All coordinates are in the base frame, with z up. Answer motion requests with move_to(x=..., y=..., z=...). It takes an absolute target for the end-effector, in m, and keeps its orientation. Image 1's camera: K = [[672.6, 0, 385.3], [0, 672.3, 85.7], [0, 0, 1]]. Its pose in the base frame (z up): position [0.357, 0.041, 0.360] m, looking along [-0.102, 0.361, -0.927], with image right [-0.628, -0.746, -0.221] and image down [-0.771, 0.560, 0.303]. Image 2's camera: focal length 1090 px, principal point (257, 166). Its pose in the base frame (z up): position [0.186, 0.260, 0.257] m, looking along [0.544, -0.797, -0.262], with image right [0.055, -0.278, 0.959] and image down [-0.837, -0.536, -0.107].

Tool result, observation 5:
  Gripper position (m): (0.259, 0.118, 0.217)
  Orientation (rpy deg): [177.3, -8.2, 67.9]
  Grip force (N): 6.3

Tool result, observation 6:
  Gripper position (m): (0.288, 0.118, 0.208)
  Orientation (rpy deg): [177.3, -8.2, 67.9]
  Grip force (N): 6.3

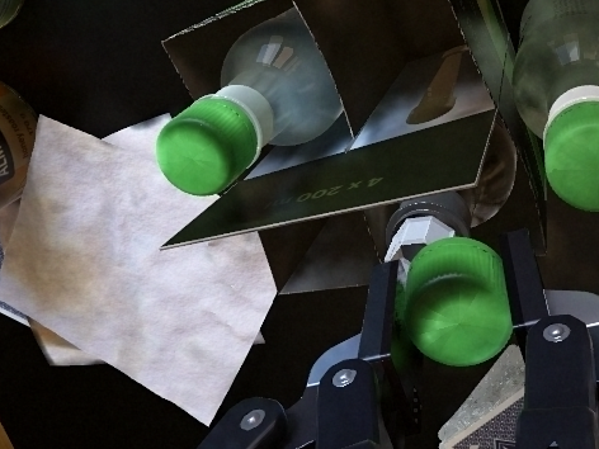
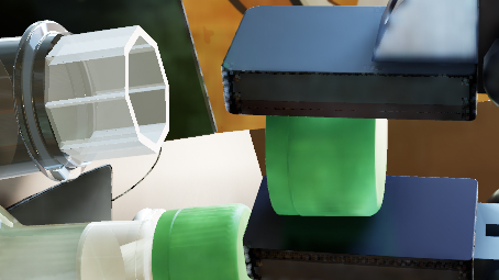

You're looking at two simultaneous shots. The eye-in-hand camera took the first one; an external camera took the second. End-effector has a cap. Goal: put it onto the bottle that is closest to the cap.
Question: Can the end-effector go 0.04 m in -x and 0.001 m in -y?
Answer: move_to(x=0.248, y=0.117, z=0.208)
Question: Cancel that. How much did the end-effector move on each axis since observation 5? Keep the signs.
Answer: (0.029, 0.000, -0.009)
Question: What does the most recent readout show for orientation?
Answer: [177.3, -8.2, 67.9]
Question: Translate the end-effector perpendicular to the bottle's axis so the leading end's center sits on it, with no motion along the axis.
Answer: move_to(x=0.289, y=0.134, z=0.208)
